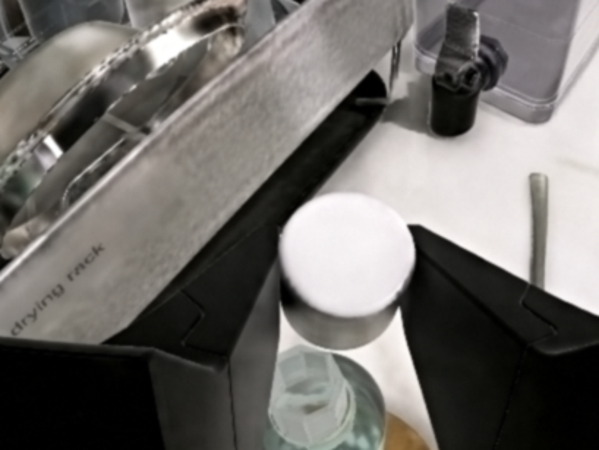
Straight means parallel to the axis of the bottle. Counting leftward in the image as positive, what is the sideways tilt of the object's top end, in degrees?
-4°
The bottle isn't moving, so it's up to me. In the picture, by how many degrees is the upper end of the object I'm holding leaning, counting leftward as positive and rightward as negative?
-4°
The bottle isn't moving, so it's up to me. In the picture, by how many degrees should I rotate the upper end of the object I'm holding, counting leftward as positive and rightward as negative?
4°
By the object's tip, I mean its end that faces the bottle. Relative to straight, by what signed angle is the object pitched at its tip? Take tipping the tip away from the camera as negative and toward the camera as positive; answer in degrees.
-11°
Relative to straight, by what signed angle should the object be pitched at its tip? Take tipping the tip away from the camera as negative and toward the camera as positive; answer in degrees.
+11°
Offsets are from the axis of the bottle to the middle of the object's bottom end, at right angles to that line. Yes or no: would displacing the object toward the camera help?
Yes
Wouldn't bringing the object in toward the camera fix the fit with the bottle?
Yes
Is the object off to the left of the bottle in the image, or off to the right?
It's off to the right.
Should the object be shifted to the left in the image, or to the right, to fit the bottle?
It should be shifted to the left.
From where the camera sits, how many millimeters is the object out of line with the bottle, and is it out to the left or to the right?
10.6 mm, to the right
